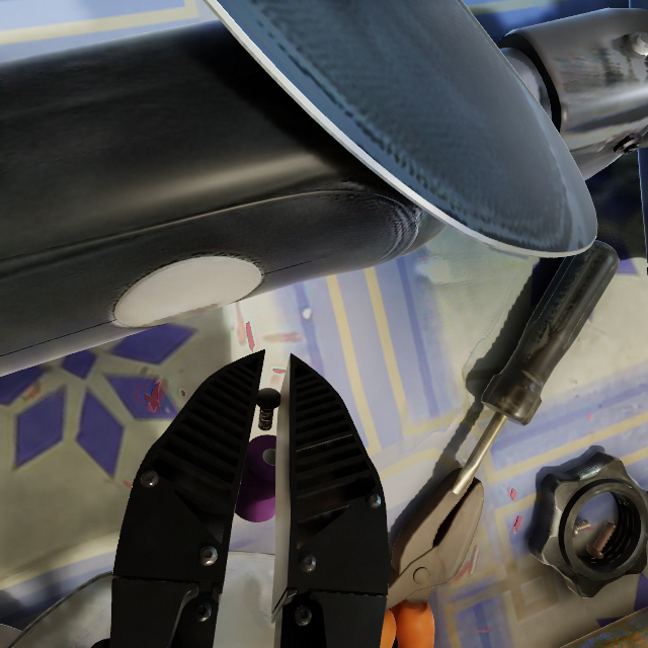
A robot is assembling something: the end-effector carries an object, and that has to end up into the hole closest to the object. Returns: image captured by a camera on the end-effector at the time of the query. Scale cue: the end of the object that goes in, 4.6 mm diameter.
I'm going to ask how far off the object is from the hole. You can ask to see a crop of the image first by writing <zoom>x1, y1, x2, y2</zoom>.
<zoom>200, 380, 310, 490</zoom>
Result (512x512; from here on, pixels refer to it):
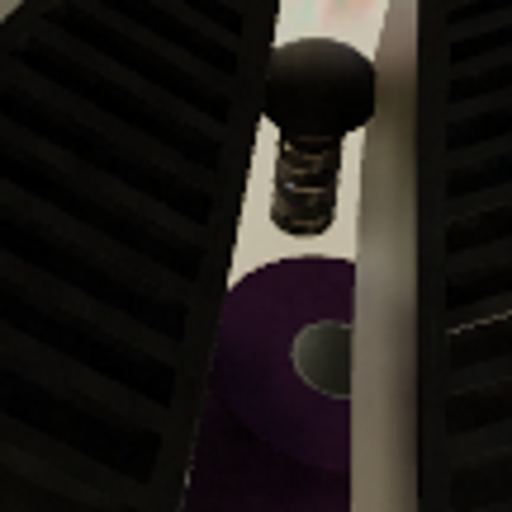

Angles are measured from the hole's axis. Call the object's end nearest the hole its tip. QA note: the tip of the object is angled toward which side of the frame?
Right

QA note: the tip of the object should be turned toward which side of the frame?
Left

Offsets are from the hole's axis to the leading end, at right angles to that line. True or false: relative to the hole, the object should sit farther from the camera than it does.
False
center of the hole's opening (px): (337, 359)
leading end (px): (300, 233)
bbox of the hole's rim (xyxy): [296, 325, 379, 394]
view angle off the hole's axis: 41 deg
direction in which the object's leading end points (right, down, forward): [-0.14, 0.81, 0.57]
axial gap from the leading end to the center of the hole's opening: 8.4 mm
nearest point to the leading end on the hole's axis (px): (371, 284)
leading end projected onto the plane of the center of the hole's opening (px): (268, 308)
